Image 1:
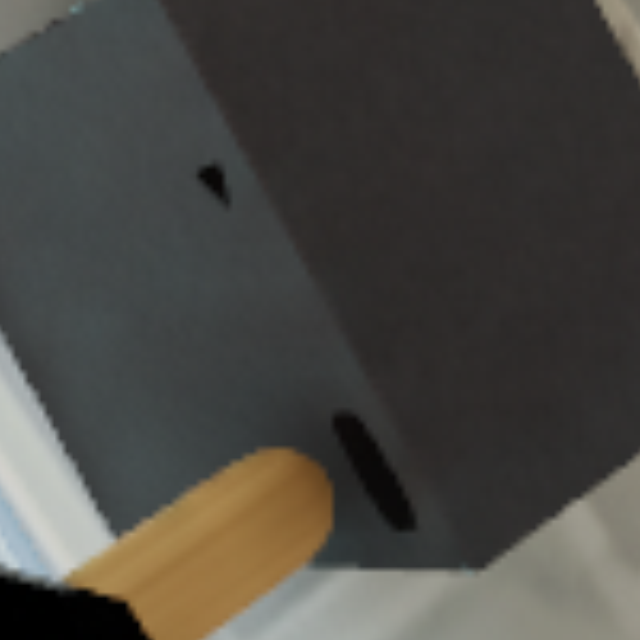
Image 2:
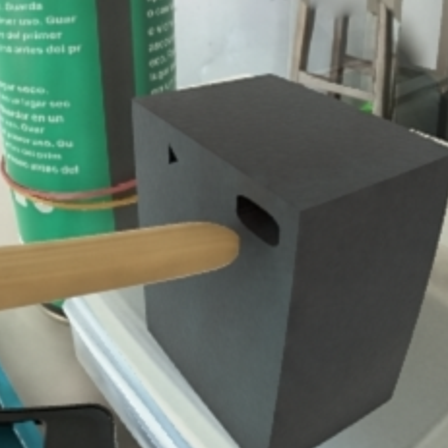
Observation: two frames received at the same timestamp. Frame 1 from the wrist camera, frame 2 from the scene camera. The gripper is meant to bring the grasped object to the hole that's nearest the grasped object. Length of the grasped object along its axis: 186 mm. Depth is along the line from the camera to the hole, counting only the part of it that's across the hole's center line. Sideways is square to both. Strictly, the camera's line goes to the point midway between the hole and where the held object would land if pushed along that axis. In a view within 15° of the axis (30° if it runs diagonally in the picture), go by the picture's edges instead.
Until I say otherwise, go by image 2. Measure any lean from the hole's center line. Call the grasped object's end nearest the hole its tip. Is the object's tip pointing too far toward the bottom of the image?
Yes

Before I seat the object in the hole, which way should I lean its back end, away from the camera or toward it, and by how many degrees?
Away from the camera, by 4 degrees.

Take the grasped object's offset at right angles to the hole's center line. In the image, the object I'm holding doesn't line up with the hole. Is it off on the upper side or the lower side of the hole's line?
lower

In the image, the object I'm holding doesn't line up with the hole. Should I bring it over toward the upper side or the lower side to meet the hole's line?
upper

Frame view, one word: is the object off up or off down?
down

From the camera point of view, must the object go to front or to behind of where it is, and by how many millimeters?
To front, 3 mm

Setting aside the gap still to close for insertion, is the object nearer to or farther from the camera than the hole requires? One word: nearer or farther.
farther

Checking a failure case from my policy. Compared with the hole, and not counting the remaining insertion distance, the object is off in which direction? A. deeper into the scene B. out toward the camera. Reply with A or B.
A
